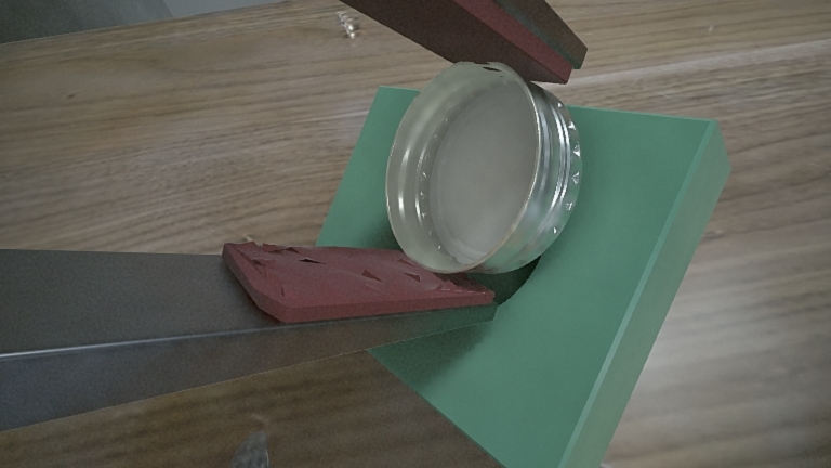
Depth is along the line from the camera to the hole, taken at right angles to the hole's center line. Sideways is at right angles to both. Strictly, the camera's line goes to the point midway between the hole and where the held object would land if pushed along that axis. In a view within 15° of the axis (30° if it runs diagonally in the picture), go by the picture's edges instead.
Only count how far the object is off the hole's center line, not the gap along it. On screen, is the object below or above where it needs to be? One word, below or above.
above

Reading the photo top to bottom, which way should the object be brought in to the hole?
Toward the bottom

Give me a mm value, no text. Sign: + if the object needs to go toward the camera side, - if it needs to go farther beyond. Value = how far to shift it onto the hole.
-6.0

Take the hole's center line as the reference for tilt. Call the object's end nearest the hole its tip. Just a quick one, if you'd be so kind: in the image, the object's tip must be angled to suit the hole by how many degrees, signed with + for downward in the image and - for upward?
+11°

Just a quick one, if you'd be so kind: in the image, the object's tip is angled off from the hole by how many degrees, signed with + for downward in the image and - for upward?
-11°

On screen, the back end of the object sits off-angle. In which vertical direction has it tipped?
Down

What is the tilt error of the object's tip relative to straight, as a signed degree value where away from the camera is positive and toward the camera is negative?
-5°

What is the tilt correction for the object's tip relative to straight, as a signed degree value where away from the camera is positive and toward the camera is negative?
+5°

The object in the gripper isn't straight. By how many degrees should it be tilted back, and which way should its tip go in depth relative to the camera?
5°, tip away from the camera
